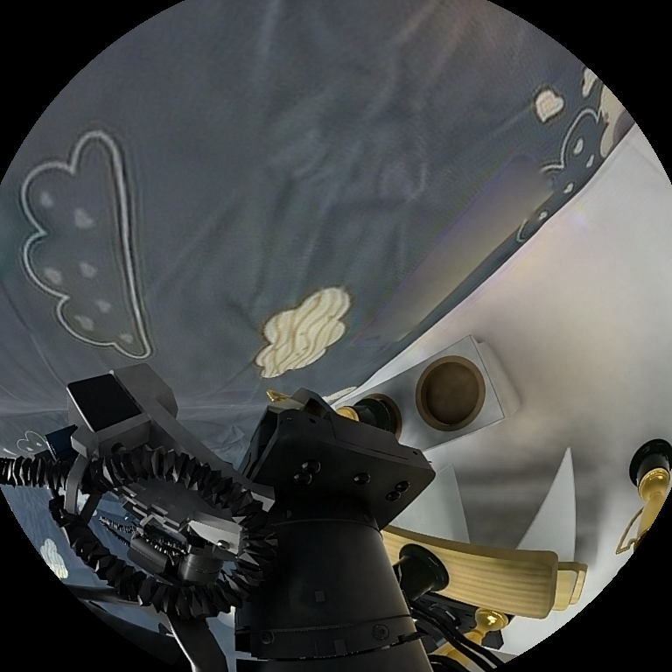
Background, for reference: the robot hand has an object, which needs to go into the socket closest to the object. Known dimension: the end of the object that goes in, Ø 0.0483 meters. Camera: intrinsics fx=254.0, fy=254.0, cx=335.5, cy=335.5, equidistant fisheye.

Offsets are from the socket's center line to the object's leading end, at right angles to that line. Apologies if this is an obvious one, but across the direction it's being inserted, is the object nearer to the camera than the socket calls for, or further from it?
nearer
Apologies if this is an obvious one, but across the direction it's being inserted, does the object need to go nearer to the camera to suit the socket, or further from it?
further
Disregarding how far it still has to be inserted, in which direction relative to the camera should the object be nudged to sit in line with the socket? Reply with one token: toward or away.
away
